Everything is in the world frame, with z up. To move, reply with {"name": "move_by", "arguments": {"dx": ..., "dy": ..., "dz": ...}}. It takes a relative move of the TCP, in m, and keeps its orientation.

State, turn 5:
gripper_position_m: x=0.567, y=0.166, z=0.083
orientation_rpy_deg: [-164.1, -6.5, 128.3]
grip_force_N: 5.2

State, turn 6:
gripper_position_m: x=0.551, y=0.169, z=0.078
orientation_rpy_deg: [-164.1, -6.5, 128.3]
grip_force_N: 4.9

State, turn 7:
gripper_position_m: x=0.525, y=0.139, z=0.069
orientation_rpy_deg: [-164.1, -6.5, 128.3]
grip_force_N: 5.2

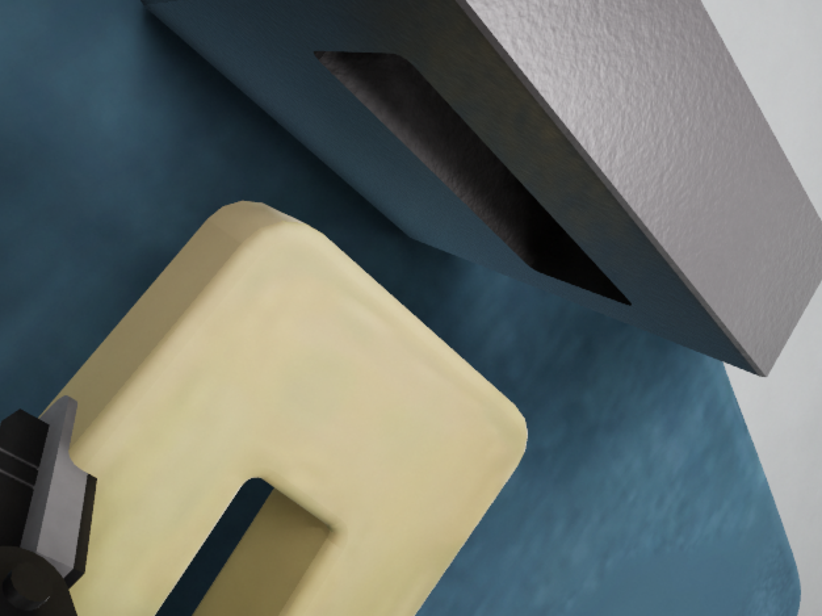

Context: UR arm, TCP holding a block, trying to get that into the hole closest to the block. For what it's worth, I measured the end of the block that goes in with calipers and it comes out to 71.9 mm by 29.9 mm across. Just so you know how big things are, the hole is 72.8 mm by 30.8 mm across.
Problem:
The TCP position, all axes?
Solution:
x=0.525, y=0.139, z=0.069
